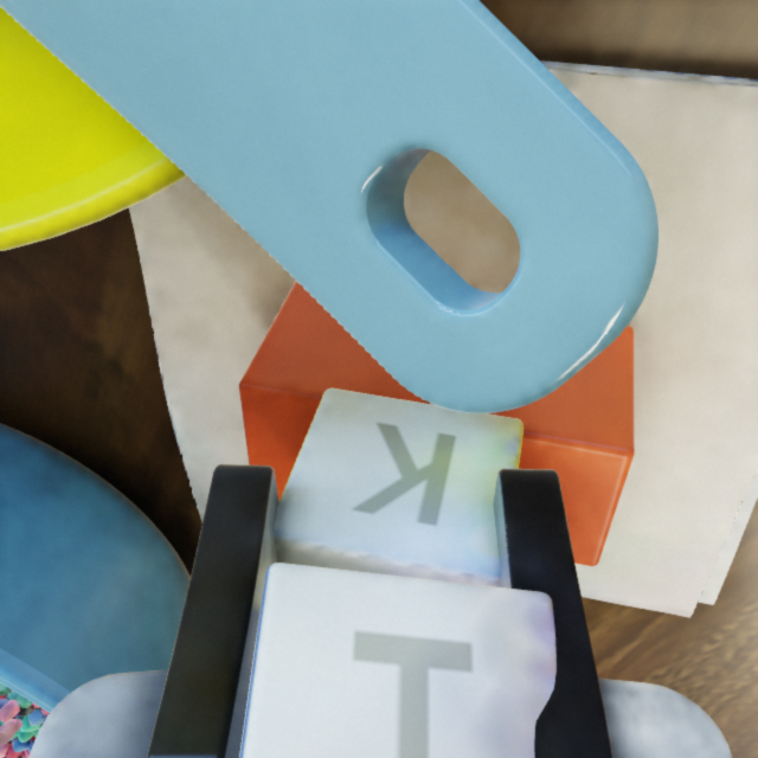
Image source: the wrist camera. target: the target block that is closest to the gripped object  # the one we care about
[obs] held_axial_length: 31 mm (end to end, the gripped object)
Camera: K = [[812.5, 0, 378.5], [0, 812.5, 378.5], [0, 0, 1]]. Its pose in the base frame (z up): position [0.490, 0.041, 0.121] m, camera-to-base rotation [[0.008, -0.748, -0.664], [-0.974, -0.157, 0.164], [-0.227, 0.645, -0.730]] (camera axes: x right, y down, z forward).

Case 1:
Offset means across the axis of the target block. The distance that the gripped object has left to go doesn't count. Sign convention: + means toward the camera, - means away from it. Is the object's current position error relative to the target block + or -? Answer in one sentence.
The error is +.
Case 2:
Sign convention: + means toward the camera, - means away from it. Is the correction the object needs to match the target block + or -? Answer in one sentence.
The correction is -.
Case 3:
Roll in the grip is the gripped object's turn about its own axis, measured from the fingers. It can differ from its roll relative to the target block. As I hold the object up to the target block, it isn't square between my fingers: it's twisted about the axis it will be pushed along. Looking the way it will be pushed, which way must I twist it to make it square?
Counterclockwise
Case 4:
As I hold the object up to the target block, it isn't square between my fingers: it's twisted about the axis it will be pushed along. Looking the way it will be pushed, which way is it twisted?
Clockwise
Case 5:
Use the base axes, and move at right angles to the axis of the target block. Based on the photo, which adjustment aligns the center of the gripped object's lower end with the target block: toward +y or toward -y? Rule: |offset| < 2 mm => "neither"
+y
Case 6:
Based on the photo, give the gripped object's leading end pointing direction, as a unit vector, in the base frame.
[0.12, 0.19, -0.97]
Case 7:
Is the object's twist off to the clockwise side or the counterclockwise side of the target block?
clockwise
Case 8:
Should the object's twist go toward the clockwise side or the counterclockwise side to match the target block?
counterclockwise
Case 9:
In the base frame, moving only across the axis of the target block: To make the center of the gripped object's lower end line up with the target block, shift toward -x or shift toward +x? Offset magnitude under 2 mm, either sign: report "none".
-x
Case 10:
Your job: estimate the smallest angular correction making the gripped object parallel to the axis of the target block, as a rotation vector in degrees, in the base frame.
[-11, 7, 0]
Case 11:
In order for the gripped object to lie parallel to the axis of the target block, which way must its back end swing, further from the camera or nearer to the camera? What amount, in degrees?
Nearer, 5 degrees
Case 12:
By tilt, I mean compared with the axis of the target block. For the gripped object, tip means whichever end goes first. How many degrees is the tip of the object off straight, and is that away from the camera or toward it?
5°, toward the camera
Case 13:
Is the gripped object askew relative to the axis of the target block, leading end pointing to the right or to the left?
Left
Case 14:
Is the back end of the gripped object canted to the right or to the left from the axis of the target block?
Right
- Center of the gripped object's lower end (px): [387, 634]
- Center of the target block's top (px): [379, 625]
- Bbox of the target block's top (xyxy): [262, 534, 504, 704]
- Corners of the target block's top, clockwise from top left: [262, 534], [504, 582], [481, 704], [280, 659]
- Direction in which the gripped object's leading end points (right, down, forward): [0.03, -0.75, 0.67]
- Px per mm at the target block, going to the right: 7.6
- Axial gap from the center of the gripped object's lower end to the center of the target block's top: 7.6 mm
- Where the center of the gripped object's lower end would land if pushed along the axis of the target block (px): [401, 579]
